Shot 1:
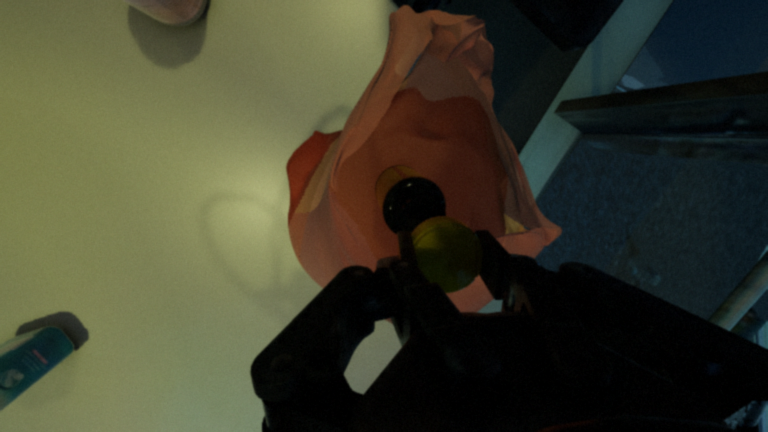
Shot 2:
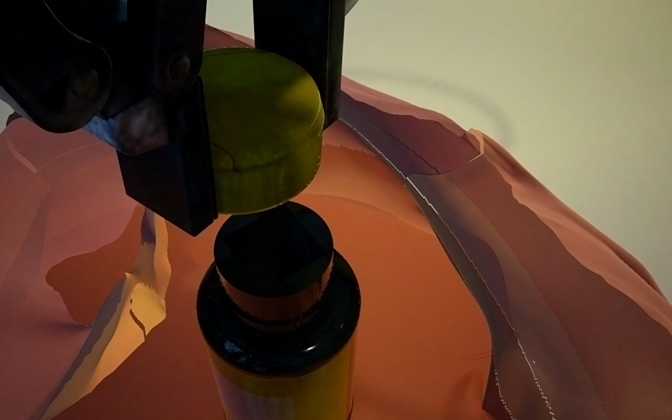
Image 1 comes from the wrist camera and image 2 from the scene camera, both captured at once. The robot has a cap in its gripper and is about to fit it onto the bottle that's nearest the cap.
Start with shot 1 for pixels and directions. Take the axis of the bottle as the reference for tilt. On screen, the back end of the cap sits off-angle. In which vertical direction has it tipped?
Down
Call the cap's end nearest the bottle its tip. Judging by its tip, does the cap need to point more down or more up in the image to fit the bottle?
down
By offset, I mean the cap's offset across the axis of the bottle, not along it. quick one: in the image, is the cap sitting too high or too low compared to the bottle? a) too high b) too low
b
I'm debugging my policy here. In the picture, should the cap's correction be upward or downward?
Upward
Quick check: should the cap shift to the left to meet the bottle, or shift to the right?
It should shift to the left.
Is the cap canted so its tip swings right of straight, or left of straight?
Right
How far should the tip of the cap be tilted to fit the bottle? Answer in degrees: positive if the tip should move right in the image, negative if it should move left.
-5°
